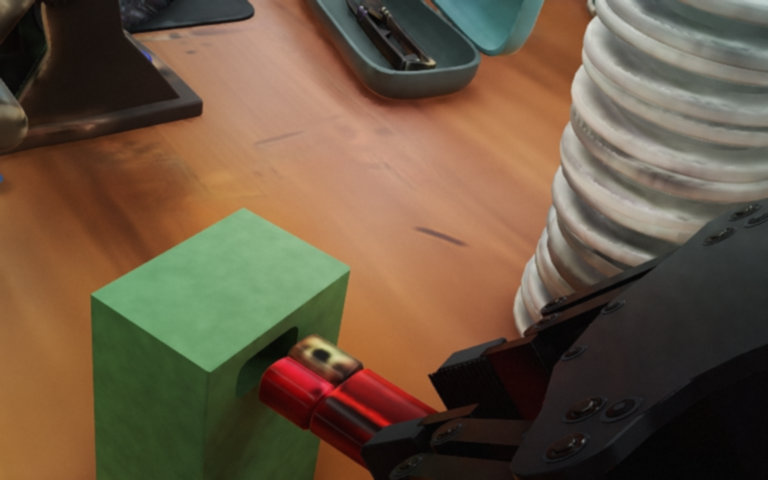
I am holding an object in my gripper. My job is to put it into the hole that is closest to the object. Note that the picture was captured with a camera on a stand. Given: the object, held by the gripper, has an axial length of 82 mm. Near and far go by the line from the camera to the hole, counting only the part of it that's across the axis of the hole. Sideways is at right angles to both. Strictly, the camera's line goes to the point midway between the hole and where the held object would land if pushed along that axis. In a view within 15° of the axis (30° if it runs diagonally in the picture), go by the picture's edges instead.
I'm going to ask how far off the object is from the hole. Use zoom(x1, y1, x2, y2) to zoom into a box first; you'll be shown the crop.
zoom(180, 260, 390, 470)
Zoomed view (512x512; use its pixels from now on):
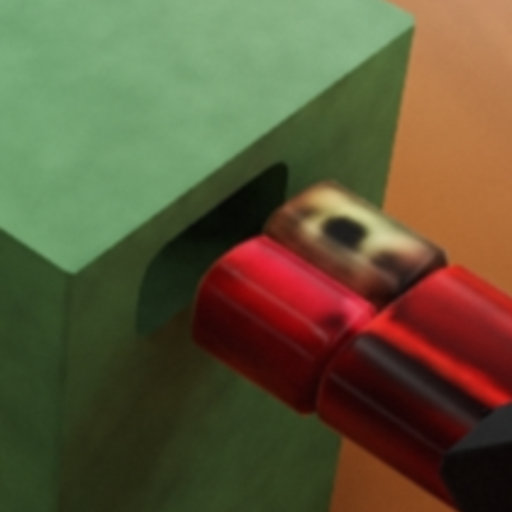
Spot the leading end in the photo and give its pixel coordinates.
(254, 250)
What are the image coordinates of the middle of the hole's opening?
(214, 246)
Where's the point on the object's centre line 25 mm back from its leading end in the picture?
(461, 383)
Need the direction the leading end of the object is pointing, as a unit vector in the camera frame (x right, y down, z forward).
[-0.81, -0.44, 0.39]
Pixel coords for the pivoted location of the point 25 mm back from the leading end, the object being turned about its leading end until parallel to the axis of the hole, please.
(463, 382)
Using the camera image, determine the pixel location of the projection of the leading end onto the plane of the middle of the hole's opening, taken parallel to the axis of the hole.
(236, 239)
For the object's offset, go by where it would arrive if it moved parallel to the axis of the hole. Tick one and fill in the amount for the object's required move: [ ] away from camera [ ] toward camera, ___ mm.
Toward camera, 3 mm
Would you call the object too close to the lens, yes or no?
No
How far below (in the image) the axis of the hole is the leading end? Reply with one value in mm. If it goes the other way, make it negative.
-2
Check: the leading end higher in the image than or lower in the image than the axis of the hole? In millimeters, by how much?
Higher, 2 mm
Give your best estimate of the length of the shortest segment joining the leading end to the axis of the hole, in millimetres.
4 mm
